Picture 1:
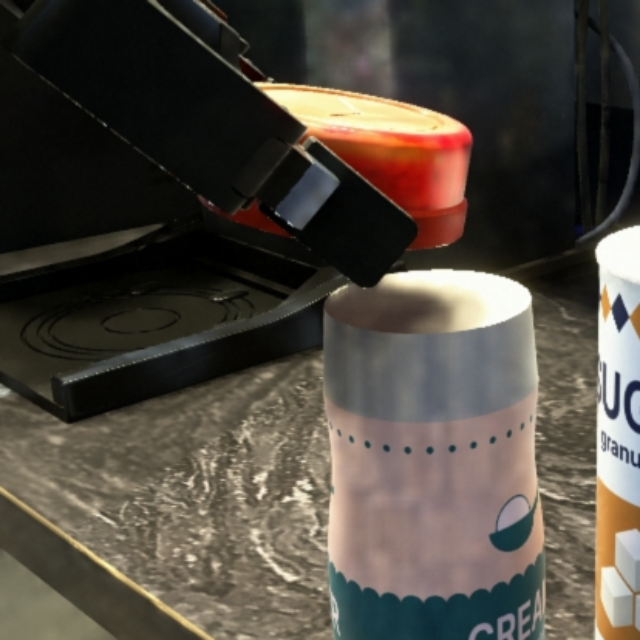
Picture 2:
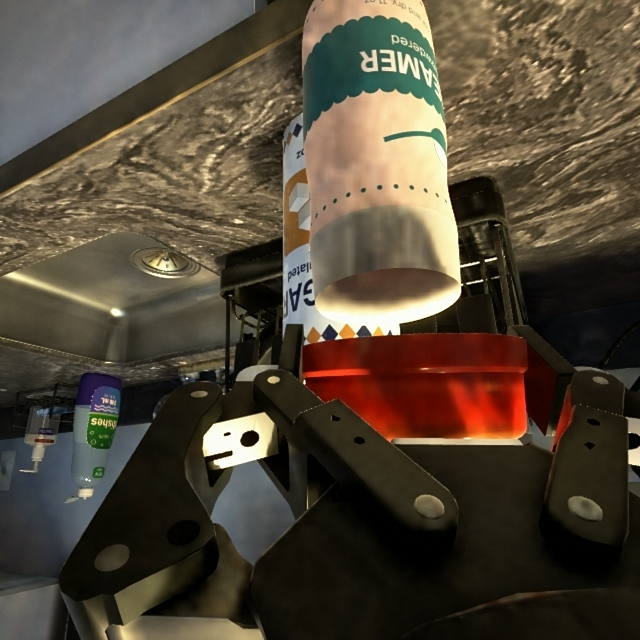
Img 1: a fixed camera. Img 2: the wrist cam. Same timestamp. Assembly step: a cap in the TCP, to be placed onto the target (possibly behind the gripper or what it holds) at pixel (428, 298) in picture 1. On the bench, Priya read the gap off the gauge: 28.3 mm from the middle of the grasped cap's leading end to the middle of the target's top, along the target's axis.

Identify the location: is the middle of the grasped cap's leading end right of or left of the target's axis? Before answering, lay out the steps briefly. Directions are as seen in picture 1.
Leading end at (332, 212), target at (428, 298)
Gap along the axis ≈ 28.3 mm
Pushed straight on, it lands at (338, 306)
Its miss has a component of 90.3 px left
Scale that way ≈ 3.39 px/mm
Offset = 90.3 / 3.39 = 26.6 mm
Answer: Left

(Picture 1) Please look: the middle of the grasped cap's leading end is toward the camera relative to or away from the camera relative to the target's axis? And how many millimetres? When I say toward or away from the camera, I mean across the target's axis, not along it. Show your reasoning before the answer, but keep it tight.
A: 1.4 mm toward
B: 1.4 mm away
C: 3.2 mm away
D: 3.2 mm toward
Picture 1: leading end at (332, 212), target at (428, 298)
Picture 2: leading end at (407, 346), target at (386, 301)
Let g be the gap along the axis, d the offset away from picture 1's camera, and s the offset to the right in picture 1
s ≈ -26.6 mm
In picture 1 it looks 25.6 mm out along the axis: 0.95 g + 0.31 d + 0.01 s = 25.6
In picture 2 it looks 6.0 mm across the axis (right is positive): 0.94 d - 0.34 s = 6.0
Solving: g = 28.3 mm, d = -3.2 mm
Answer: D

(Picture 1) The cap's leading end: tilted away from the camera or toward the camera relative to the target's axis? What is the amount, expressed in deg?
Toward, 1 degree
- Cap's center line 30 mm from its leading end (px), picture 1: (345, 109)
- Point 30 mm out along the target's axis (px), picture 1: (424, 201)
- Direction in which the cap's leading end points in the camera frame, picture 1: [-0.18, 0.94, 0.29]
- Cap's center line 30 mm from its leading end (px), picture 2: (412, 433)
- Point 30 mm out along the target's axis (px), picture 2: (392, 368)
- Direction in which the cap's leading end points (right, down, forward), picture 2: [-0.02, -0.99, 0.16]
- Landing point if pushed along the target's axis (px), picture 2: (400, 273)
